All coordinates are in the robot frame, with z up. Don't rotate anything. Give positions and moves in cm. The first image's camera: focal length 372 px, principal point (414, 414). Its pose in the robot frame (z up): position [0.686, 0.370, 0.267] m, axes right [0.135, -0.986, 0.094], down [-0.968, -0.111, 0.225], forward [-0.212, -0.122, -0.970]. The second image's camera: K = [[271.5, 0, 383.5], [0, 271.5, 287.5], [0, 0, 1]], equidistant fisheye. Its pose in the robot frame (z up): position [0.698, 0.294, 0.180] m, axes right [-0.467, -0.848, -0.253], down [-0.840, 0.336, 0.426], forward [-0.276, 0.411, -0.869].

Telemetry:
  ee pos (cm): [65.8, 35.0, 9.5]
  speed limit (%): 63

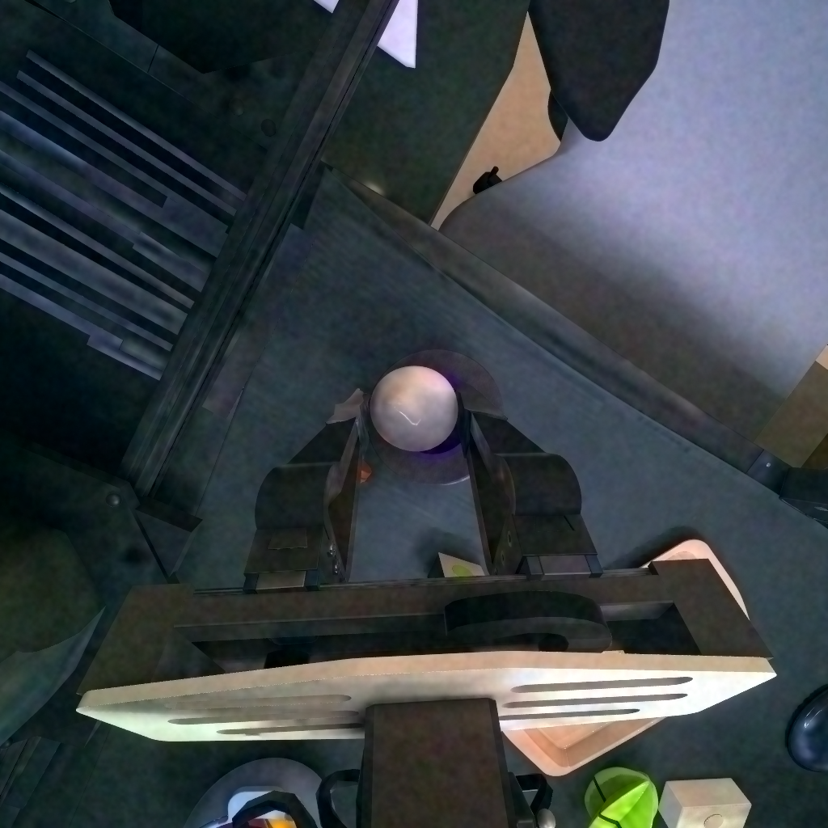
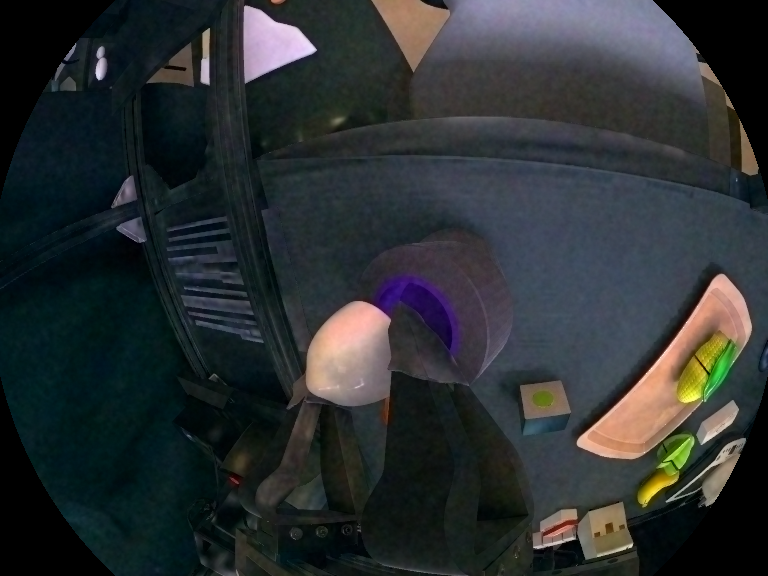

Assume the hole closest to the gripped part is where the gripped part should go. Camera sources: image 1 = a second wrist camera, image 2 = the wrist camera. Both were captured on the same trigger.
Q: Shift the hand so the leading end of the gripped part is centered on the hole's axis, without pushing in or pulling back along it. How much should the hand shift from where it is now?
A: [0.1, -0.4, 0.1]

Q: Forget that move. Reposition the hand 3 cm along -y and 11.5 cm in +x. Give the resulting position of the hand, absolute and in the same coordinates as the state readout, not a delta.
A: [77.3, 32.0, 9.5]
